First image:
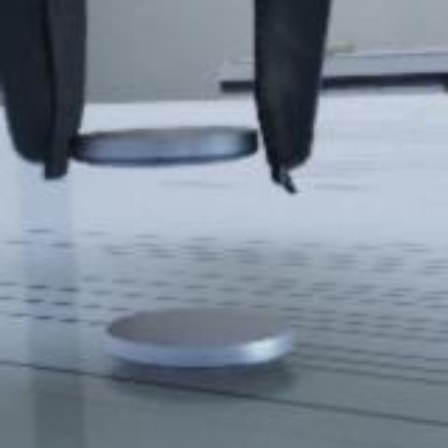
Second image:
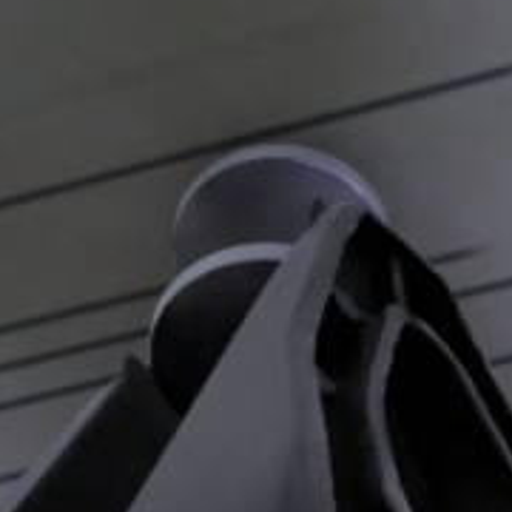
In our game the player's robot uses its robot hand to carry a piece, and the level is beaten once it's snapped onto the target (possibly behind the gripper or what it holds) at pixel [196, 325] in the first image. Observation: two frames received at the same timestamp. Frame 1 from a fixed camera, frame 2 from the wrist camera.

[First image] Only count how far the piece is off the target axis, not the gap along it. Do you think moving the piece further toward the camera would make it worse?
Yes

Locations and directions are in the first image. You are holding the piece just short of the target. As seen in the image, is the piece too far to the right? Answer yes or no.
No
